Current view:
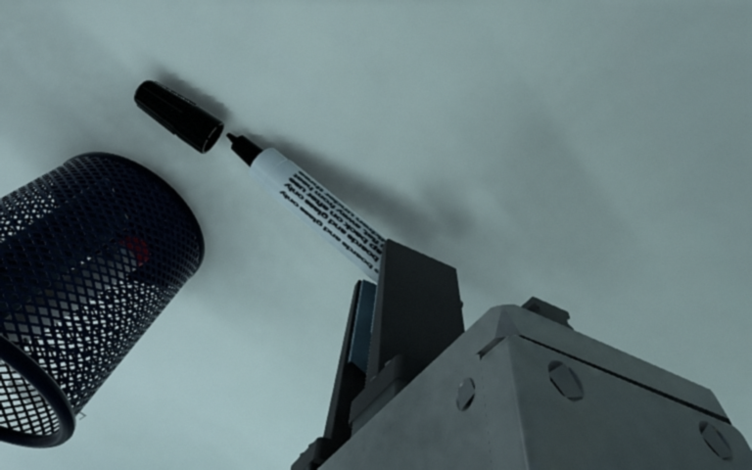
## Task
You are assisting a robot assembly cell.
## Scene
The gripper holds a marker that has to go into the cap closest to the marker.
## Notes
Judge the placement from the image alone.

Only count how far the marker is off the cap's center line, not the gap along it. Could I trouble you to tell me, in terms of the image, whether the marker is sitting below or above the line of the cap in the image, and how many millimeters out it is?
Above, 5 mm
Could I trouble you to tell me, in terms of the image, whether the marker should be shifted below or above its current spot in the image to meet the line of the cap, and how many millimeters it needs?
Below, 5 mm
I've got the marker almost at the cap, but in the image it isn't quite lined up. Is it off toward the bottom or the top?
top
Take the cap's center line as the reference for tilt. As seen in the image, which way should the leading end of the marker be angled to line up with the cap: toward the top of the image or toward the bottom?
bottom
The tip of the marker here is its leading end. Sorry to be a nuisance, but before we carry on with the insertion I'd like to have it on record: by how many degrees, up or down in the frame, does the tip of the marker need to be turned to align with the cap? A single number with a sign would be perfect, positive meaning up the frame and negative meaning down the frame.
-5°
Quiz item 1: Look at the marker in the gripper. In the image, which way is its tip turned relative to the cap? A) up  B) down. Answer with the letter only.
A
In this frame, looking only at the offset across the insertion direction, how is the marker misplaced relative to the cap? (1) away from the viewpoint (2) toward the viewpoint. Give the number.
1
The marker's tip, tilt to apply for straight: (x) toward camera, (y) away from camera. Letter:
x
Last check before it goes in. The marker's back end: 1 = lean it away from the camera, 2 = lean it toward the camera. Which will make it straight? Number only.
1
